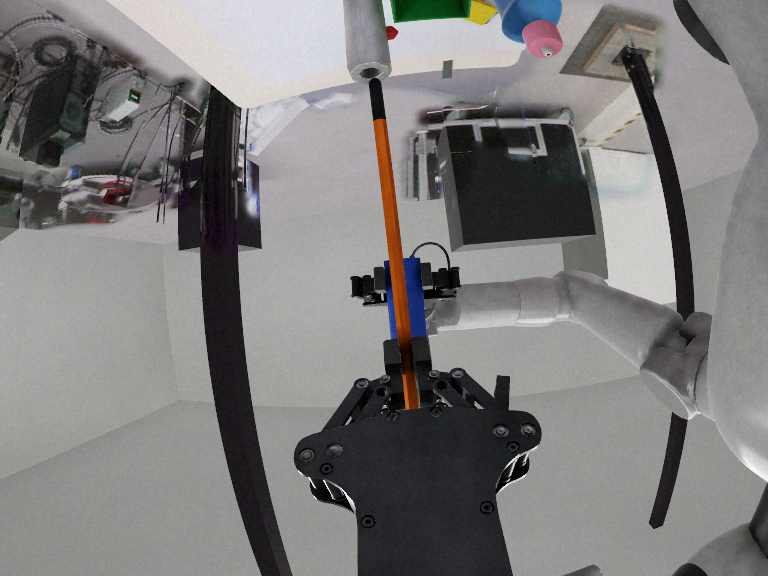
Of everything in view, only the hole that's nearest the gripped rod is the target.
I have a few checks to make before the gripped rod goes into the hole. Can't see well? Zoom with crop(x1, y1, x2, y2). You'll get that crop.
crop(330, 50, 430, 150)
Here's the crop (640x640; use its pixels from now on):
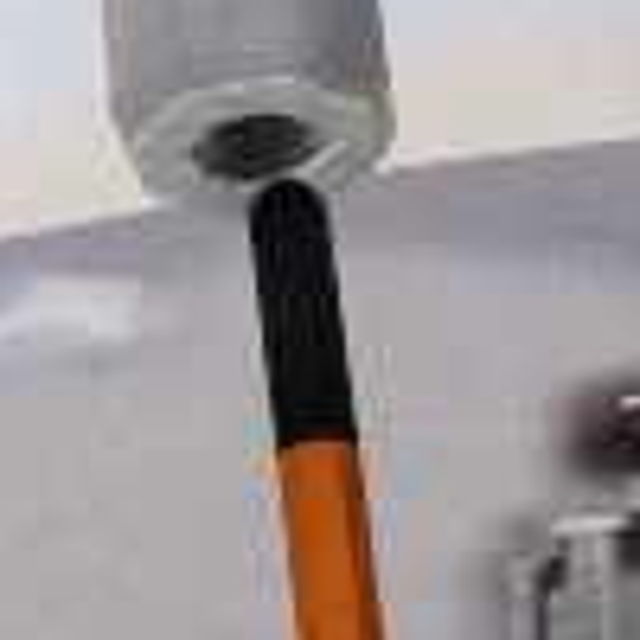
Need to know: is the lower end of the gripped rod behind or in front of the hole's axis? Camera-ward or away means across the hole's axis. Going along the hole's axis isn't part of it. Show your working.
Leading end at (284, 188), hole at (258, 152)
Gap along the axis ≈ 3.0 mm
Pushed straight in, it lands at (281, 162)
Its miss has a component of 11.5 px away from the viewer
Scale that way ≈ 6.22 px/mm
Offset = 11.5 / 6.22 = 1.8 mm
Answer: Behind
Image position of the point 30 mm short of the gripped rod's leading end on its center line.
(321, 482)
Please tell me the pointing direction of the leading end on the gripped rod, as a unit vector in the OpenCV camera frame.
[-0.11, -0.99, -0.05]
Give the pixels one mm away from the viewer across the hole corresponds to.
6.3
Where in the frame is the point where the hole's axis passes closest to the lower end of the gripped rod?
(261, 179)
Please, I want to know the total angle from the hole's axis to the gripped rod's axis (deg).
2°
